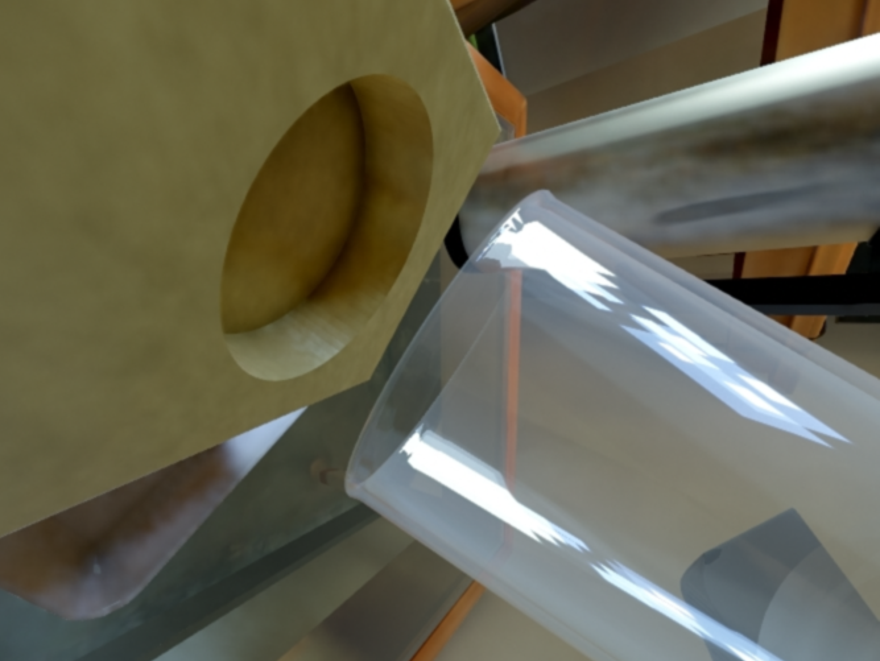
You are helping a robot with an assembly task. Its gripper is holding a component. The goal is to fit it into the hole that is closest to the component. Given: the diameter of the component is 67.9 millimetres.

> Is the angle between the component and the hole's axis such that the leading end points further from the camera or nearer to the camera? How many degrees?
1 deg nearer
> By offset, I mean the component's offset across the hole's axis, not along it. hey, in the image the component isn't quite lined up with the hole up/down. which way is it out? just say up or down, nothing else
down
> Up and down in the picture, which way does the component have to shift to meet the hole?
Up
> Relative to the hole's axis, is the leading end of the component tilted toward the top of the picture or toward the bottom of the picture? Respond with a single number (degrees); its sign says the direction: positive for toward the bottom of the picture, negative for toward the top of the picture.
1
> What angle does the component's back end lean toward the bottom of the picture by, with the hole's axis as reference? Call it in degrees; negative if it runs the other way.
-1
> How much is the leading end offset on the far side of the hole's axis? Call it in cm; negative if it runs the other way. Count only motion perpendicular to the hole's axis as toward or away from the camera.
-0.1
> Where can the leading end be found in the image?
(445, 355)
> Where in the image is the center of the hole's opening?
(346, 257)
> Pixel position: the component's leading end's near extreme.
(405, 342)
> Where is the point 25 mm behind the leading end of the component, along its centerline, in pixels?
(557, 425)
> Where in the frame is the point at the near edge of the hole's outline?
(250, 186)
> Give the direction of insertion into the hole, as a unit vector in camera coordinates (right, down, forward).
[-0.78, -0.55, 0.29]
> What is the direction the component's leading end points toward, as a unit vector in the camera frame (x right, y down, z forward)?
[-0.79, -0.54, 0.28]
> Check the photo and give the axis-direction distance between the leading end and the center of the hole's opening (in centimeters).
3.2
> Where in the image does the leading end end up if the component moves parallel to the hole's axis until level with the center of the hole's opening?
(331, 281)
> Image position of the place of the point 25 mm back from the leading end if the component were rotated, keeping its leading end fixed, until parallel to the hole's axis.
(556, 426)
